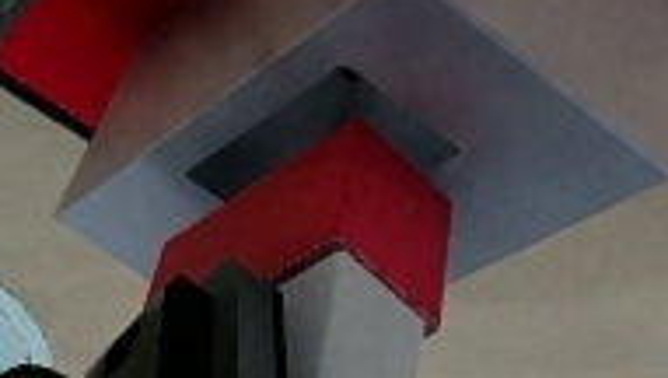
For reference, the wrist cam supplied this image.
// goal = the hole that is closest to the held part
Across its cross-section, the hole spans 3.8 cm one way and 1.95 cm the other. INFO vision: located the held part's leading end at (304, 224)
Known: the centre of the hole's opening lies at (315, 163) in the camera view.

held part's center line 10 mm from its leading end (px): (293, 278)
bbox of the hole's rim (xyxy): [182, 63, 463, 249]
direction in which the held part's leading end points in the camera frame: [0.13, -0.58, 0.80]
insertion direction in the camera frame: [0.28, -0.71, 0.64]
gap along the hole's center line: 5.9 mm
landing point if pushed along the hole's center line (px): (317, 190)
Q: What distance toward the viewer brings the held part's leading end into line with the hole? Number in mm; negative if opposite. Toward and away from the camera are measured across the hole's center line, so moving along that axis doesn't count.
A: 5.6
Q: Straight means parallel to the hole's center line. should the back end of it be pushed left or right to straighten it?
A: left
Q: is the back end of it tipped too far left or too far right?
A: right
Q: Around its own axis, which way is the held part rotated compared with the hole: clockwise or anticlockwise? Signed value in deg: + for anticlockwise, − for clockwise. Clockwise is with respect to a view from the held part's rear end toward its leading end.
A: -7
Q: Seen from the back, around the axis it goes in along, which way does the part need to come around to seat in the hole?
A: Counterclockwise
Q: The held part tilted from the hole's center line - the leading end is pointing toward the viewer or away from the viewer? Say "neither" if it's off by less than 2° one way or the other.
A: away
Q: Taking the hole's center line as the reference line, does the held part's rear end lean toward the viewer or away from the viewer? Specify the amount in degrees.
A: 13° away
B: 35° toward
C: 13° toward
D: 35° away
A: C
